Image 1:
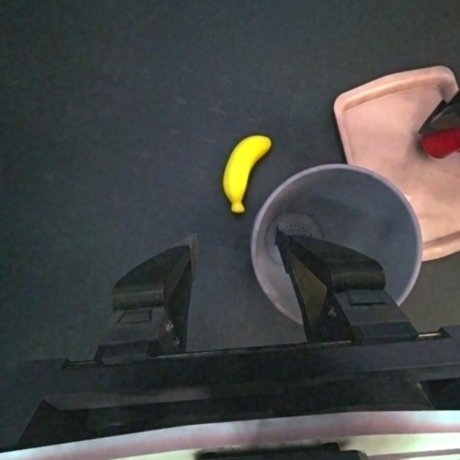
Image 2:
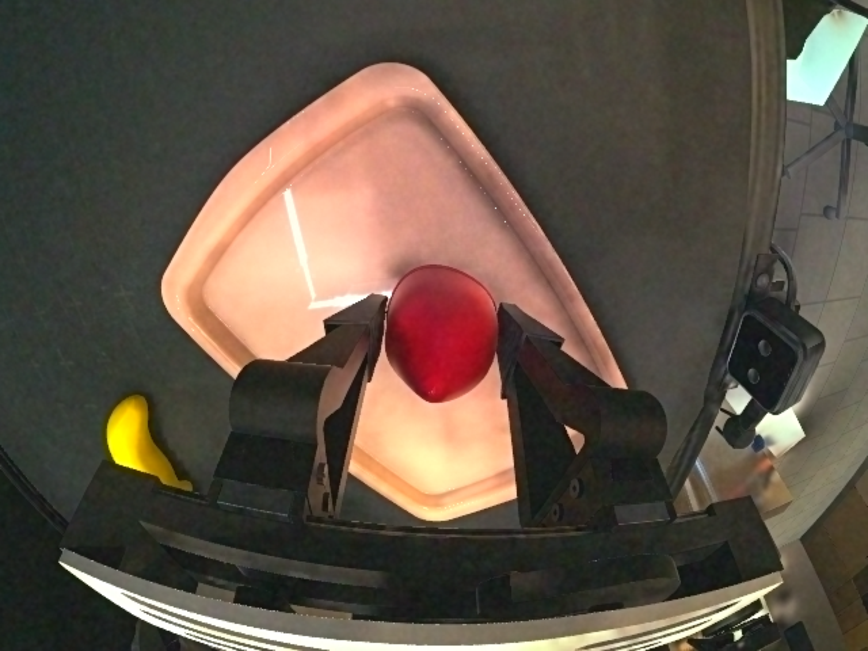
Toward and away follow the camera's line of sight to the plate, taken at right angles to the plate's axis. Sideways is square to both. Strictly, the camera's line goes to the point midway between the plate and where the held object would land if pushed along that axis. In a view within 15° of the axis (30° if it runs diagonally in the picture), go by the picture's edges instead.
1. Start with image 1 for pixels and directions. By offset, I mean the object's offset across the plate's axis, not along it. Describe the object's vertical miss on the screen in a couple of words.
Too far up
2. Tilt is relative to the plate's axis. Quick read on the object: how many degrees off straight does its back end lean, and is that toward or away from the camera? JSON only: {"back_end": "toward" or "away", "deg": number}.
{"back_end": "away", "deg": 5}
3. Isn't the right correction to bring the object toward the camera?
Yes
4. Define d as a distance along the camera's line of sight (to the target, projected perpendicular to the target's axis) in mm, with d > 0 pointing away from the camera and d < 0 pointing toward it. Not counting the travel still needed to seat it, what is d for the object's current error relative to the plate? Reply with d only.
26
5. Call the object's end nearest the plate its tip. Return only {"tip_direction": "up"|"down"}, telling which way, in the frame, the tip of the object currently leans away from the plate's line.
{"tip_direction": "down"}
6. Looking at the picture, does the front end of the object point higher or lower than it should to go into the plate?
lower
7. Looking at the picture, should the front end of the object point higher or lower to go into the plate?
higher
